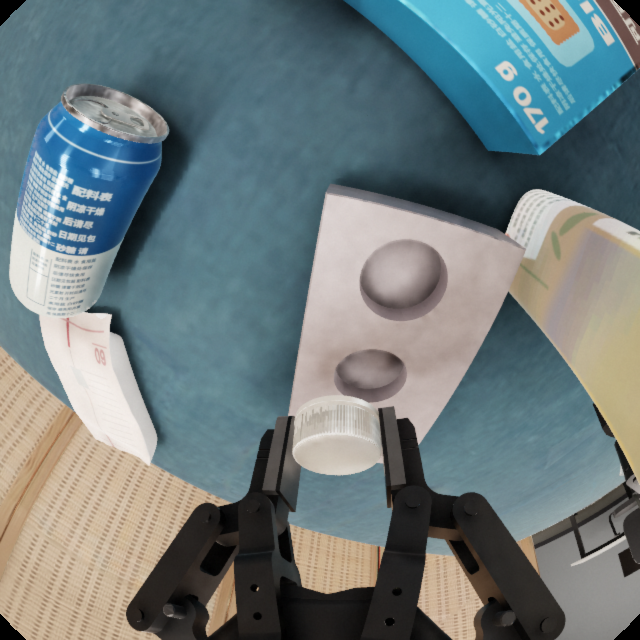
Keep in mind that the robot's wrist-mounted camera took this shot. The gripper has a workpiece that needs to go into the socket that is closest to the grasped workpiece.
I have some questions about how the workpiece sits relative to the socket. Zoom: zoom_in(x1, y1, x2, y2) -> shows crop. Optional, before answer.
zoom_in(220, 260, 470, 510)
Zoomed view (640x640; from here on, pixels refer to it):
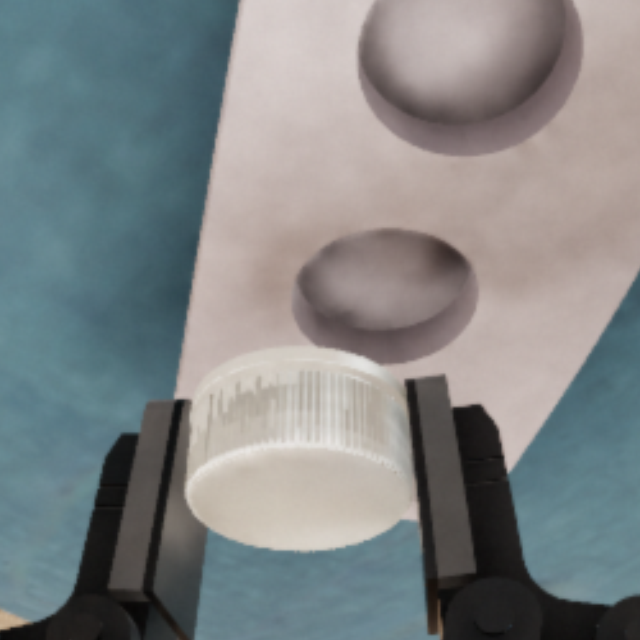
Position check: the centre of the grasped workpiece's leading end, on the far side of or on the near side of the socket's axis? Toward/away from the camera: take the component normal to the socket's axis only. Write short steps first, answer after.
Leading end at (300, 414), socket at (385, 302)
Gap along the axis ≈ 30.4 mm
Pushed straight in, it lands at (307, 293)
Its miss has a component of 10.2 px to the near side
Scale that way ≈ 3.67 px/mm
Offset = 10.2 / 3.67 = 2.8 mm
Answer: Near side
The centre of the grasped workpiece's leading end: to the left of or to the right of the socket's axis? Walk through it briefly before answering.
Leading end at (300, 414), socket at (385, 302)
Gap along the axis ≈ 30.4 mm
Pushed straight in, it lands at (307, 293)
Its miss has a component of 77.5 px left
Scale that way ≈ 5.05 px/mm
Offset = 77.5 / 5.05 = 15.3 mm
Answer: Left
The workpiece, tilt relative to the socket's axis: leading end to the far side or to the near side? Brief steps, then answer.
If it were straight, the workpiece would be seen about 52° from end-on
It's seen about 55° from end-on
Its tail end leans 55 - 52 = 3° to the far side, so its leading end points to the near side
Answer: Near side
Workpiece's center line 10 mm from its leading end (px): (299, 464)
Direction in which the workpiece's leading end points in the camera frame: [0.06, -0.58, 0.81]
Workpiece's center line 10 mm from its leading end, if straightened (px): (297, 462)
